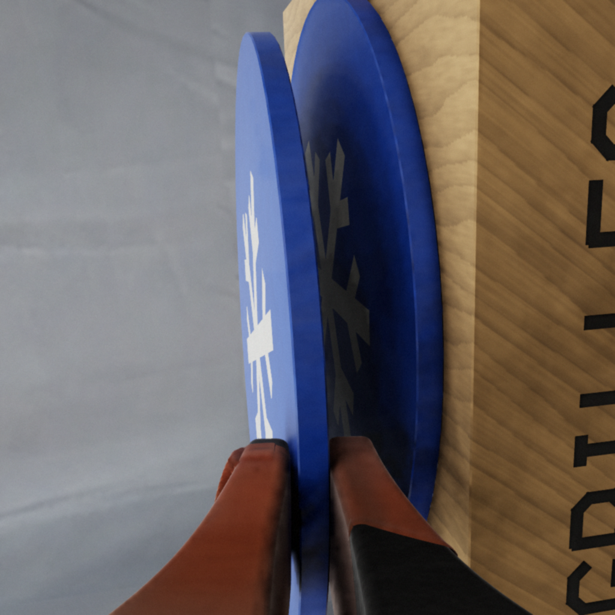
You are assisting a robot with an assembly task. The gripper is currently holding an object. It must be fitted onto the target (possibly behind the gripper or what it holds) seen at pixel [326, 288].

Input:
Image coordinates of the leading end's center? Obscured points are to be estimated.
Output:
(276,341)
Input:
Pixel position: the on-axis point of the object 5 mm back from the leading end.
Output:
(256,343)
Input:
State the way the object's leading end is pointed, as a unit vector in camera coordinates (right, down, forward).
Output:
[0.99, -0.06, 0.15]
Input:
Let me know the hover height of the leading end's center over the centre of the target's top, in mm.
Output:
16.4
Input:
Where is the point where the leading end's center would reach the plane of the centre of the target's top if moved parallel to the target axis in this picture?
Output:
(337,336)
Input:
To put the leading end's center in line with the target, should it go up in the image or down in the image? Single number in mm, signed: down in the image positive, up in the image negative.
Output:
-13.2
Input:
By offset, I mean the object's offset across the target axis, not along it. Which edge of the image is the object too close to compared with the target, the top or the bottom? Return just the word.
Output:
bottom
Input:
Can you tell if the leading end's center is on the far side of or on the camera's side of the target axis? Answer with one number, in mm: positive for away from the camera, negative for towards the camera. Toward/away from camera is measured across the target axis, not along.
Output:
-9.3
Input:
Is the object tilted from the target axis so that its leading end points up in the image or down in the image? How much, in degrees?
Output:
1 deg down
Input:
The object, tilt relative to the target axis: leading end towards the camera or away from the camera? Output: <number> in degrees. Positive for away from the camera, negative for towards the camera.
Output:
-1
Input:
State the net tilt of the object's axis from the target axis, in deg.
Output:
2
